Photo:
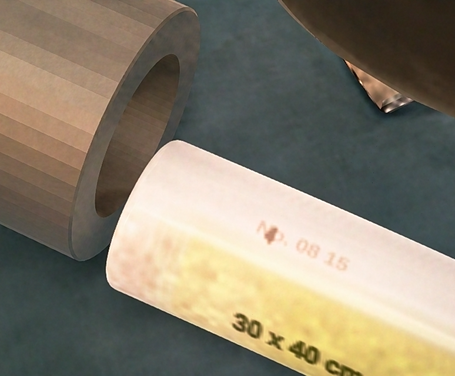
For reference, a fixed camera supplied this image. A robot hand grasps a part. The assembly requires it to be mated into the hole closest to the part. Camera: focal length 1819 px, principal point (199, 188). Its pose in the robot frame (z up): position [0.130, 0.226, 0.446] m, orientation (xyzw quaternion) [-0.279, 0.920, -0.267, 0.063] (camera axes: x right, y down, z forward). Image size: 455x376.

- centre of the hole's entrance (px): (138, 136)
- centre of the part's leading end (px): (140, 211)
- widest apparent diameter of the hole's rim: 178 px
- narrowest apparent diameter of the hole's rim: 46 px
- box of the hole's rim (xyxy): [95, 54, 179, 217]
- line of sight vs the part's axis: 77°
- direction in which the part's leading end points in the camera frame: [-0.89, -0.40, 0.20]
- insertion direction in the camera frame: [-0.89, -0.41, 0.22]
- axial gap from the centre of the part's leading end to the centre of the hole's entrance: 10.4 mm
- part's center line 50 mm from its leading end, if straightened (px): (331, 299)
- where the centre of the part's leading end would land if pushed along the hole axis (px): (102, 193)

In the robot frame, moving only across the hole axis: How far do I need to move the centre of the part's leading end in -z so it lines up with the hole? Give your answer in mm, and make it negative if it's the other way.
-0.6

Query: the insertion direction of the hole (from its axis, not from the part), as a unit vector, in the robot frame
[0.99, 0.10, 0.00]

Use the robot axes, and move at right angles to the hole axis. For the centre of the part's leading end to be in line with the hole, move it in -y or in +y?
-y

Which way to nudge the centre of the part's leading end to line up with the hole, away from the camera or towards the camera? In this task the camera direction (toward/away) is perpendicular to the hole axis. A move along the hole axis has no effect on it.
away

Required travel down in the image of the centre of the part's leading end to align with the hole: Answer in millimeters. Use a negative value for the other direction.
-16.1

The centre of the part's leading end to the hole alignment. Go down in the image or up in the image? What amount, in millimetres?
up, 16.1 mm

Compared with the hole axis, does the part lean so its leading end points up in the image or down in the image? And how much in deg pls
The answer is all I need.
0°

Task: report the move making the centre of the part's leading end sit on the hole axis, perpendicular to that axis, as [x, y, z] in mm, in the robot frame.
[1.9, -18.1, 0.6]

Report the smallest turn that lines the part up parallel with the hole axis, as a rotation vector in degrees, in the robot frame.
[0, 1, -1]
